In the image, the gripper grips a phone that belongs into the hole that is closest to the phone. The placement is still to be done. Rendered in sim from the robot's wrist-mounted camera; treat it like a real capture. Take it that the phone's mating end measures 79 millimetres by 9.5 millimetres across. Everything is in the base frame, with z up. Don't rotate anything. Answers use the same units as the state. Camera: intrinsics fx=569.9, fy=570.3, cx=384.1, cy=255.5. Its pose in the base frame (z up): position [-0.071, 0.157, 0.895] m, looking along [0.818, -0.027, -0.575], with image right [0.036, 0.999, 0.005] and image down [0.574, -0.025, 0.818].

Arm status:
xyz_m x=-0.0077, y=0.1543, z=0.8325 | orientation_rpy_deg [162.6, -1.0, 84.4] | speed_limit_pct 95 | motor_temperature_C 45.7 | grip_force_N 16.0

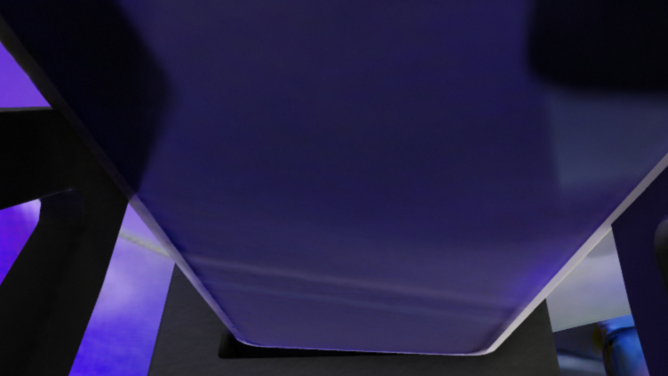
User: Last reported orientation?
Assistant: [162.6, -1.0, 84.4]
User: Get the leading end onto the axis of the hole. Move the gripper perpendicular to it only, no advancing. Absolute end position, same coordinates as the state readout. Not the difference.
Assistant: x=-0.0077, y=0.1461, z=0.8316
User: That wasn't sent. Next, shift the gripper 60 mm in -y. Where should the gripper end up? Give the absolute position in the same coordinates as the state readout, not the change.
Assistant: x=-0.0077, y=0.0943, z=0.8325
